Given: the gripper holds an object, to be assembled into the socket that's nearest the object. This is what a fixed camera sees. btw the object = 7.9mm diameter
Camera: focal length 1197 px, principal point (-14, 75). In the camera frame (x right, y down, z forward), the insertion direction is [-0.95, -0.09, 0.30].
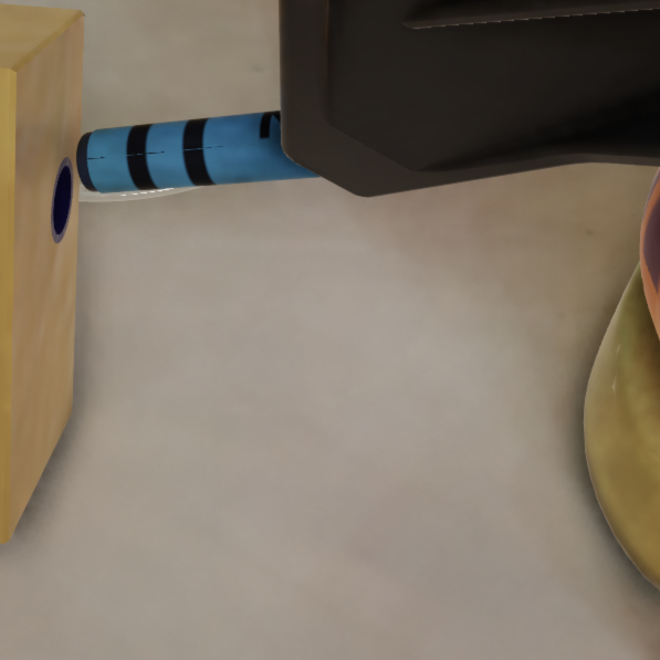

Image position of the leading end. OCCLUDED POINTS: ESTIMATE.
(87, 162)
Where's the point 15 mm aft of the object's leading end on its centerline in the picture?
(203, 152)
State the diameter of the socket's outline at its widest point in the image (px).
70
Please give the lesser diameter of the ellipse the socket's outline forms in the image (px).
16
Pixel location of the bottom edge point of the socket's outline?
(58, 235)
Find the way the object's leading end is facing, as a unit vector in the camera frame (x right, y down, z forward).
[-0.86, 0.12, 0.50]
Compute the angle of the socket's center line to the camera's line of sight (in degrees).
77
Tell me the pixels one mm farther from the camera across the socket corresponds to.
1.8
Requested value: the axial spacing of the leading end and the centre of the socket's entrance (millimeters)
3.1
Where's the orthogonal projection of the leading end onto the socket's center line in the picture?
(86, 203)
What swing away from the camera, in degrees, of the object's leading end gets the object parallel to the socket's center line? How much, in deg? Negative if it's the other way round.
-14
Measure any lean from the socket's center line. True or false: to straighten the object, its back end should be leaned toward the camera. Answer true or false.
false
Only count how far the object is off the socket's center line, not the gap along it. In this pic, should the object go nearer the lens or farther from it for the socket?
Farther
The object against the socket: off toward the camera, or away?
toward the camera
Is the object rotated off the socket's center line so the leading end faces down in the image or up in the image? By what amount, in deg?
10° down
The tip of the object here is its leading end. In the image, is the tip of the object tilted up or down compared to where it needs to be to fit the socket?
down
